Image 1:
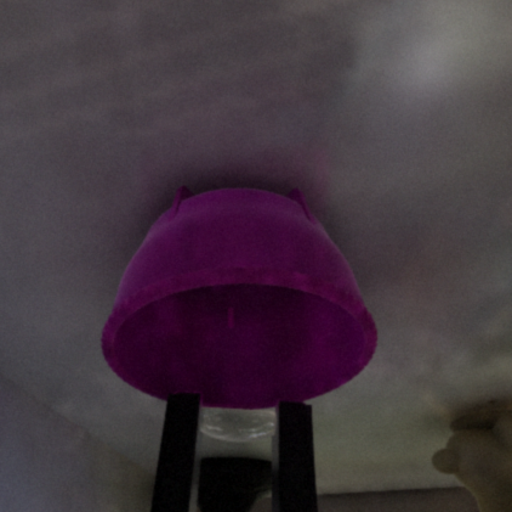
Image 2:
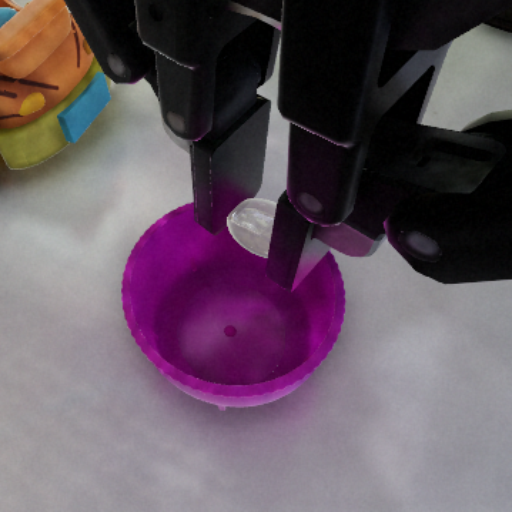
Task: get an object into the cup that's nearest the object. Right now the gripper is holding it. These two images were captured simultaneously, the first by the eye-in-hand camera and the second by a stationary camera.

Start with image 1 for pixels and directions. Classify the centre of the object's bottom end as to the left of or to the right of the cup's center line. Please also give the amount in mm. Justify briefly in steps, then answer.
Leading end at (237, 408), cup at (238, 360)
Gap along the axis ≈ 5.0 mm
Pushed straight in, it lands at (237, 389)
Its miss has a component of 2.0 px left
Scale that way ≈ 4.26 px/mm
Offset = 2.0 / 4.26 = 0.5 mm
Final answer: left, 0.5 mm
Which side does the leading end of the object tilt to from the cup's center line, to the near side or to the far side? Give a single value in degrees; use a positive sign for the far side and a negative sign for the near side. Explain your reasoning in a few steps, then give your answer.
If it were straight, the object would be seen about 68° from end-on
It's seen about 90° from end-on
Its rear end leans 90 - 68 = 22° to the far side, so its leading end points to the near side
Final answer: -22
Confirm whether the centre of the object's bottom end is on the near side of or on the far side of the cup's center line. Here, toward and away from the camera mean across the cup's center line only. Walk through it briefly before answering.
Image 1: leading end at (237, 408), cup at (238, 360)
Image 2: leading end at (262, 234), cup at (227, 281)
Let g be the gap along the axis, d the offset away from image 1's camera, and s the offset to the right in image 1
s ≈ -0.5 mm
In image 1 it looks 11.6 mm out along the axis: 0.88 g + 0.47 d = 11.6
In image 2 it looks 10.2 mm across the axis (right is positive): 0.64 d - 0.77 s = 10.2
Solving: g = 5.0 mm, d = 15.3 mm
Final answer: far side
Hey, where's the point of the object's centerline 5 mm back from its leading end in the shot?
(236, 430)
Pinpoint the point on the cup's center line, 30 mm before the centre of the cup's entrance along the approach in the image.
(242, 510)
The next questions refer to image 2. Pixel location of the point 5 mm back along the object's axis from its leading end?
(268, 220)
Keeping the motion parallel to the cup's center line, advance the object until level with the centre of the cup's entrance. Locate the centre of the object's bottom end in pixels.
(262, 244)
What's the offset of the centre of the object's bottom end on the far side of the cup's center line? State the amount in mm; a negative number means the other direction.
12.2
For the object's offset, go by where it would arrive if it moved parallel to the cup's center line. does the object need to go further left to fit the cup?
yes
